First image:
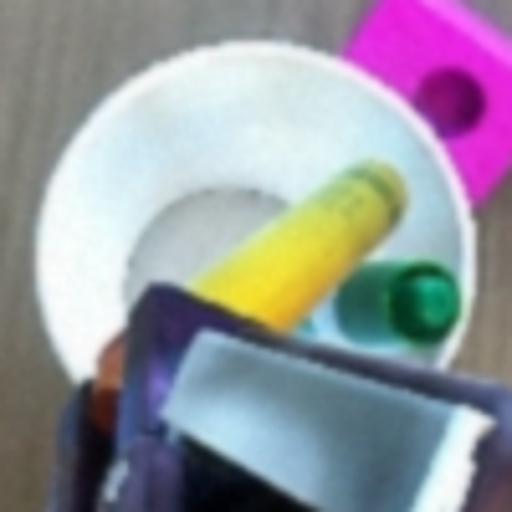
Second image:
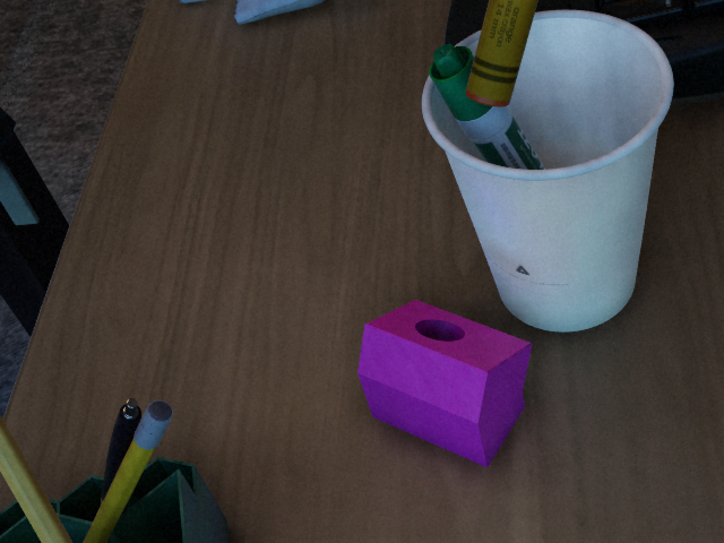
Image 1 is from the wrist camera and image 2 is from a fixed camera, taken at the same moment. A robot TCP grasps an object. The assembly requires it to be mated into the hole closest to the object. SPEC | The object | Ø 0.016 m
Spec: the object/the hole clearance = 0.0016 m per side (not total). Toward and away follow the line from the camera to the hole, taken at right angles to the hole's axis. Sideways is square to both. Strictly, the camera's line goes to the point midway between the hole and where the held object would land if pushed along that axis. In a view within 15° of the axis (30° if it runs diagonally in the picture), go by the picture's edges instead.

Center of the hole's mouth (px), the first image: (448, 103)
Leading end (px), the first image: (370, 198)
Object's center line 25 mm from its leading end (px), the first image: (331, 231)
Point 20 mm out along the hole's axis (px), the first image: (436, 124)
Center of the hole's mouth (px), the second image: (440, 330)
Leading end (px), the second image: (487, 99)
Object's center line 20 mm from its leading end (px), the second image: (501, 44)
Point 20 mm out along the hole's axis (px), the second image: (448, 282)
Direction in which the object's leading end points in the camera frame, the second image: [-0.21, 0.88, 0.42]
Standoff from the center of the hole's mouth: 91.2 mm
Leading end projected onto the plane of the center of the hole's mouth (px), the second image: (445, 335)
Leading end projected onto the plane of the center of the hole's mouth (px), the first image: (442, 86)
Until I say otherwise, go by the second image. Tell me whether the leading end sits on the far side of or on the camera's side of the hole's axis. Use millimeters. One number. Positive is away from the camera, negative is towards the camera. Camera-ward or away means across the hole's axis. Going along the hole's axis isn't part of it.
-4.2
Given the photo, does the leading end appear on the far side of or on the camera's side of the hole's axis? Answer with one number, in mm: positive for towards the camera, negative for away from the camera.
4.2
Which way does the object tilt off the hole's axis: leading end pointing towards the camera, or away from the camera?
Away
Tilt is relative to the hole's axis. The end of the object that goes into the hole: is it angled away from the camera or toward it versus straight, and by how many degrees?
Away from the camera, 3°
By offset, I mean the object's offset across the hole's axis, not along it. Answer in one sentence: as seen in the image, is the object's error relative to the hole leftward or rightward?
Its error is rightward.
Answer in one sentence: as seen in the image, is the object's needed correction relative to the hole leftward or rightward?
Its needed correction is leftward.
